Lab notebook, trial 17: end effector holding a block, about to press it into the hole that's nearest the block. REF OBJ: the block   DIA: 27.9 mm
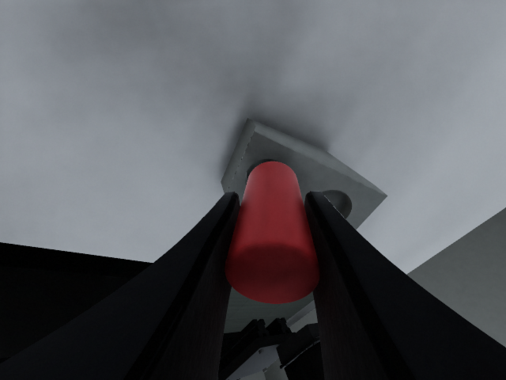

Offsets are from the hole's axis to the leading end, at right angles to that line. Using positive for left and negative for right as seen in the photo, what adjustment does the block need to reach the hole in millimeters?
+3 mm
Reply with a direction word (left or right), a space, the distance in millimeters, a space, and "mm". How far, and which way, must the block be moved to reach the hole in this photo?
left 3 mm
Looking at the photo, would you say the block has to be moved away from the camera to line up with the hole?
Yes
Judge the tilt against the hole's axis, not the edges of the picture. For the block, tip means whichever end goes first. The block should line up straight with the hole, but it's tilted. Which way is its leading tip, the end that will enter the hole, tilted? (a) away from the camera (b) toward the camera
b
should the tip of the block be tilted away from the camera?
yes
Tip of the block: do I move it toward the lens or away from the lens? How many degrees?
Away from the lens, 2°
